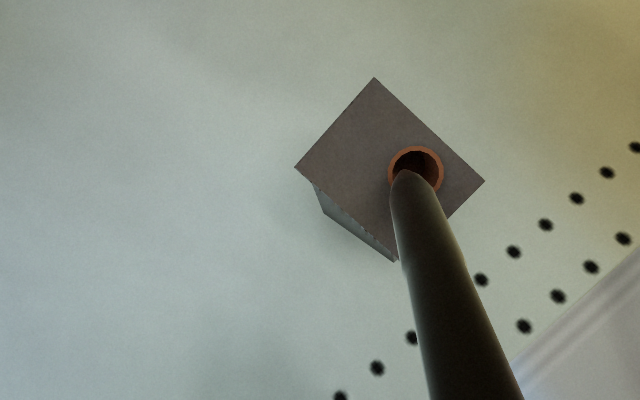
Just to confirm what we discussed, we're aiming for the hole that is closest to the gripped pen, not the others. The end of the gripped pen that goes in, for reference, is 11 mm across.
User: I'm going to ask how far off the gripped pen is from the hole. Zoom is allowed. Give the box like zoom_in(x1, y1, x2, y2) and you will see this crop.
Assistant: zoom_in(340, 120, 460, 240)
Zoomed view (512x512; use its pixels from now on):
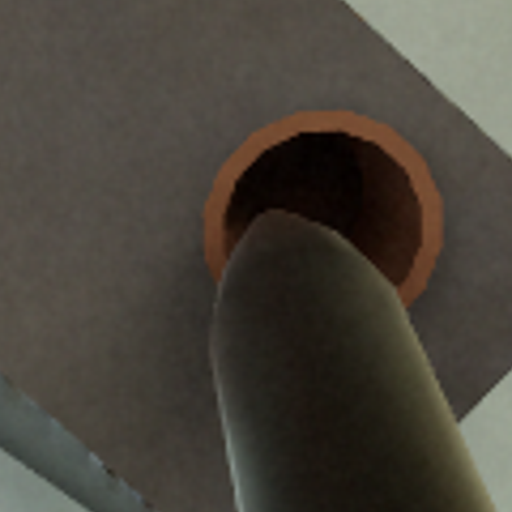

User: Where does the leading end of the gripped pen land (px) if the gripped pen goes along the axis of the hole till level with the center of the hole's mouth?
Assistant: (268, 226)

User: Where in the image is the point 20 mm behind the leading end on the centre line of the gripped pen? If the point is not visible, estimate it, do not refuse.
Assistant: (314, 353)

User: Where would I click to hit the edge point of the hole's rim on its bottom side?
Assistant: (318, 327)

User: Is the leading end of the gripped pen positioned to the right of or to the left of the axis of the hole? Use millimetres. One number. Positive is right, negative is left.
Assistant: -4

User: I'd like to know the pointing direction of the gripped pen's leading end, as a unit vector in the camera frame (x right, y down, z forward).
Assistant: [0.06, -0.39, 0.92]

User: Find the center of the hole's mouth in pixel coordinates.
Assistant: (322, 229)

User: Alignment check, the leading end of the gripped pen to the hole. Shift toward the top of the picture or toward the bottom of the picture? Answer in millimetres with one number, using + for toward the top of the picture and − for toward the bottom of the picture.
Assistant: 0

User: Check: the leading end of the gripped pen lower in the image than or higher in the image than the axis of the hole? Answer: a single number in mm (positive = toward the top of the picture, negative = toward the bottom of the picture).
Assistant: 0

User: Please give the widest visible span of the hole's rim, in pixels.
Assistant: 202

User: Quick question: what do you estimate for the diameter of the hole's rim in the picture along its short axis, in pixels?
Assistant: 191

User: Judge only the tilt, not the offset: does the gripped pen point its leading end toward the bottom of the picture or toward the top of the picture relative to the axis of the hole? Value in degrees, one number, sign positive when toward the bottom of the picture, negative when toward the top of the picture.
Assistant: -12

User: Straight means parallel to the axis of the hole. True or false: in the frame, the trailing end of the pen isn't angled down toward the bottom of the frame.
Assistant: False

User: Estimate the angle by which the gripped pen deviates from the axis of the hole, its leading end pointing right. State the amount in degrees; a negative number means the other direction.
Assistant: 1

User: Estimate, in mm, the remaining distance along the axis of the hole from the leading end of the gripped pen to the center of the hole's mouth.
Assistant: Hard to tell from nearly end-on: roughly 0 to 14 mm. A side view would settle it.

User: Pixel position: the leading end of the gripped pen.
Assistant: (274, 231)
